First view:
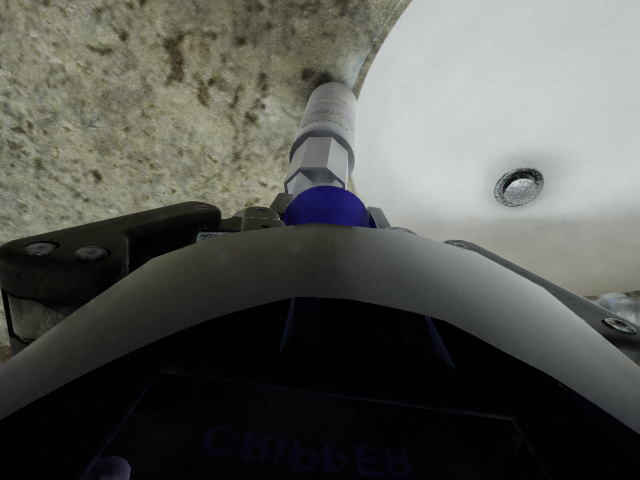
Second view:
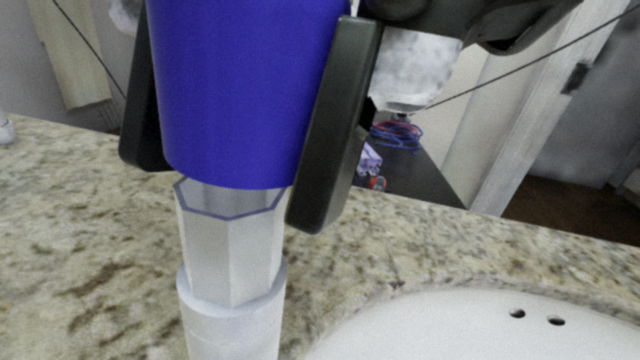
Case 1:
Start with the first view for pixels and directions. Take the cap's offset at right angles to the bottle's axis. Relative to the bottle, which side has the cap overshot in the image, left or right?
Right
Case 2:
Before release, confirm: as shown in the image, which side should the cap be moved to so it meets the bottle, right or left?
Left
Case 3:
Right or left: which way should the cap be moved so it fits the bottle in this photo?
left
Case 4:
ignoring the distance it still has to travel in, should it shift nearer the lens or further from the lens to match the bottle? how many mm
nearer the lens, 3.0 mm
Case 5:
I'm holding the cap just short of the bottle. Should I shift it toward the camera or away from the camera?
I should shift it toward the camera.
